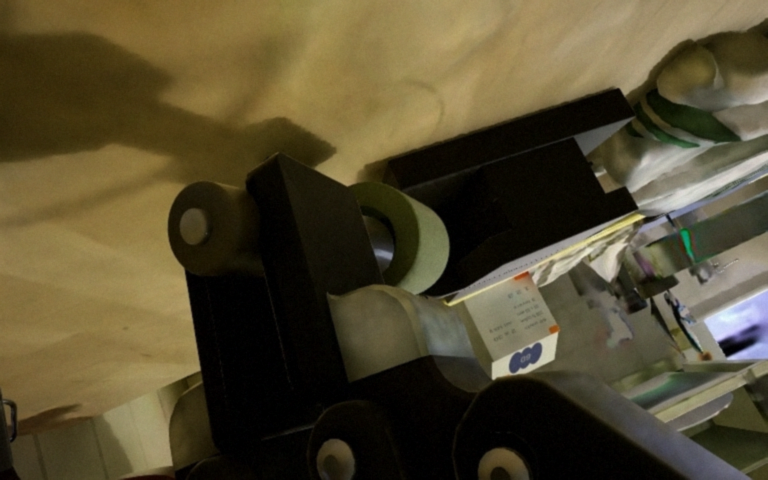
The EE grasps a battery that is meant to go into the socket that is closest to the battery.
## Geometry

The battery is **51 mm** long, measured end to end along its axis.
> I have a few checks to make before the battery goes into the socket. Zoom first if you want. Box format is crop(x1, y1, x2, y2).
crop(130, 120, 450, 440)
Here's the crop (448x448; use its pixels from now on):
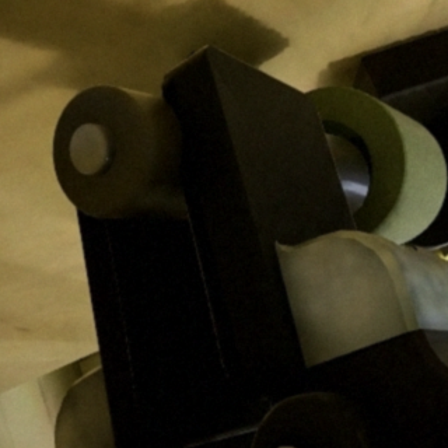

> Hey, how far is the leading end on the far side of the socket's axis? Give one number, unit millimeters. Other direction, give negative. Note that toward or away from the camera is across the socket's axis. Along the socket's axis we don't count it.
-3.3

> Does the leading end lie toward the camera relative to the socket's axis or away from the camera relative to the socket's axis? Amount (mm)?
toward, 3.3 mm

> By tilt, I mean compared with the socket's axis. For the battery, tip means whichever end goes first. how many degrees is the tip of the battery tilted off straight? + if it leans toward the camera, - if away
+4°

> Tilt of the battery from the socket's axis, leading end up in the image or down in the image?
up

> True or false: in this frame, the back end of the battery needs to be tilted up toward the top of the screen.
True

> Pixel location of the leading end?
(334, 177)

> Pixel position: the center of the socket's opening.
(328, 166)

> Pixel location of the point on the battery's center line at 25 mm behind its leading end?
(246, 170)

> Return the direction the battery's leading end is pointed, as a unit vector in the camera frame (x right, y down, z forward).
[0.43, 0.05, 0.90]

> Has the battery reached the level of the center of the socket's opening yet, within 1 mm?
no

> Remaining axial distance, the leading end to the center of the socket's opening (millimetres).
4.1 mm

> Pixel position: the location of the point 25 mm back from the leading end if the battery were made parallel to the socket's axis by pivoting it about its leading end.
(260, 162)

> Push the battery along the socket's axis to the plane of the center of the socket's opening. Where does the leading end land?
(343, 179)

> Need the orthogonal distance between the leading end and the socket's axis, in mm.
3.7 mm
